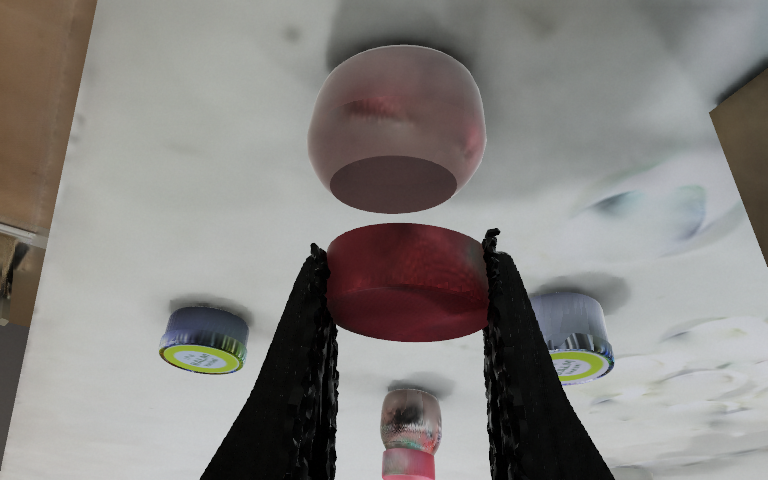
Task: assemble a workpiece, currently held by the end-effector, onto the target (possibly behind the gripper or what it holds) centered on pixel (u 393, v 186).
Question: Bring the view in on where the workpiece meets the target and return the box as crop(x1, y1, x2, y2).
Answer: crop(210, 90, 550, 430)
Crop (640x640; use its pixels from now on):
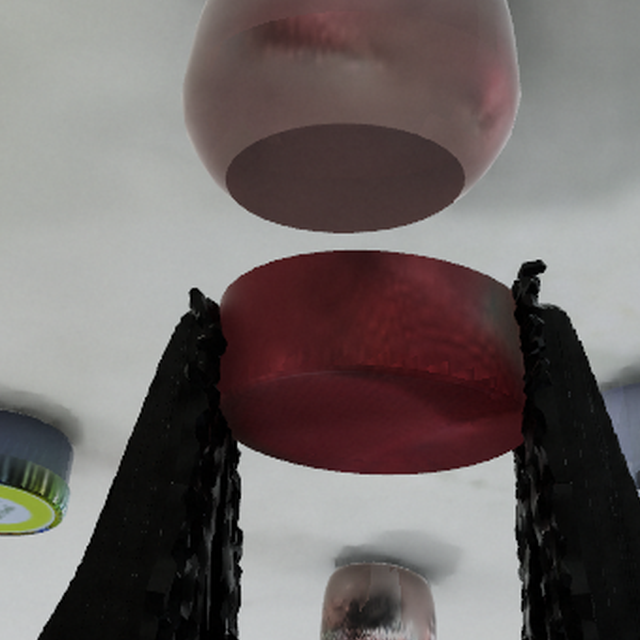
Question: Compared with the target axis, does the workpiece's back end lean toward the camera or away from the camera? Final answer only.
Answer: away
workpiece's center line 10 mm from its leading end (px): (370, 398)
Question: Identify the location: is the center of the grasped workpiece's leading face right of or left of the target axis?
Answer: right
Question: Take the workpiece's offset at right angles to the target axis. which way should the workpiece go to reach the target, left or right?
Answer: left
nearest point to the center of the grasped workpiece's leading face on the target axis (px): (340, 288)
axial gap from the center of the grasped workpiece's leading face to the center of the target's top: 15 mm
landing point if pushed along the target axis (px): (375, 211)
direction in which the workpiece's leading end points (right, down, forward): [0.05, -0.87, 0.49]
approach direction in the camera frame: [0.04, -0.83, 0.56]
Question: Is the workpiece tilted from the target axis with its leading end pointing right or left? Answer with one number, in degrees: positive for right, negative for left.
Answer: 0
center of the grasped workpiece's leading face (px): (372, 317)
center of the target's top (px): (344, 181)
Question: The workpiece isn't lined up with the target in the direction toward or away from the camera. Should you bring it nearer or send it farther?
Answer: Nearer
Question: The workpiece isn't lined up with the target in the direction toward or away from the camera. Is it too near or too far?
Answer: Too far
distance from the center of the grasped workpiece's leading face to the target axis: 7 mm
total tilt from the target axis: 4 degrees
